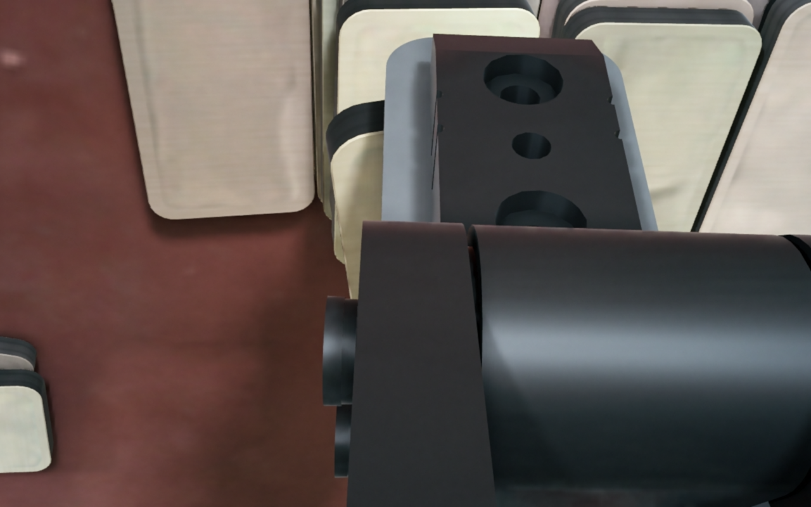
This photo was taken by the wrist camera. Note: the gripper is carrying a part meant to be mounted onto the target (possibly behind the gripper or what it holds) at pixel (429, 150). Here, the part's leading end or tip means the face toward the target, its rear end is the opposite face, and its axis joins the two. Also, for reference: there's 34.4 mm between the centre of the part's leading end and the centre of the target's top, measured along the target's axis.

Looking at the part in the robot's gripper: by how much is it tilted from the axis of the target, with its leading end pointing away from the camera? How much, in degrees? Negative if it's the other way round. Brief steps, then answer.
If it were straight, the part would be seen about 44° from end-on
It's seen about 50° from end-on
Its rear end leans 50 - 44 = 6° farther from the camera, so its leading end points closer to the camera
Answer: -6
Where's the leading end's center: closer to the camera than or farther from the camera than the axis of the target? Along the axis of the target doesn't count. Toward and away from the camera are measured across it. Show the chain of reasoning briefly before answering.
Leading end at [463, 243], target at [429, 150]
Gap along the axis ≈ 34.4 mm
Pushed straight on, it lands at [418, 86]
Its miss has a component of 65.1 px closer to the camera
Scale that way ≈ 5.47 px/mm
Offset = 65.1 / 5.47 = 11.9 mm
Answer: closer
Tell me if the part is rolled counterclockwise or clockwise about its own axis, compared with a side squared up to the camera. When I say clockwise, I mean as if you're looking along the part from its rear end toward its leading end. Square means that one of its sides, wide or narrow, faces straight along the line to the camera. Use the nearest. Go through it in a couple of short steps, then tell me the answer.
Across its leading end, its midline runs from [344, 262] to [580, 224]
Square to the camera, that would run from [348, 274] to [580, 211]
So it's rolled about 10° clockwise
Answer: clockwise
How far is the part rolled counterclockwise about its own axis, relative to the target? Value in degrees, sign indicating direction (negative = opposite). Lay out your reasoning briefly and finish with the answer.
Across its leading end, its midline runs from [344, 262] to [580, 224]
Matched to the target, that would run from [344, 251] to [577, 235]
So it's rolled about 8° counterclockwise
Answer: 8
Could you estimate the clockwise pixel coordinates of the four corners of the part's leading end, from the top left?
[320, 108], [600, 66], [565, 339], [361, 374]
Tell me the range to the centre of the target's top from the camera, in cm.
14.9 cm
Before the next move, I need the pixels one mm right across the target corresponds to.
6.5
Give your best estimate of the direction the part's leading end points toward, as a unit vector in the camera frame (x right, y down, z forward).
[-0.16, -0.74, 0.65]
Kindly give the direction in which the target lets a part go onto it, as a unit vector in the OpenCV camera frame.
[-0.14, -0.67, 0.73]
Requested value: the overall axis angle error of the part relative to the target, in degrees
6°
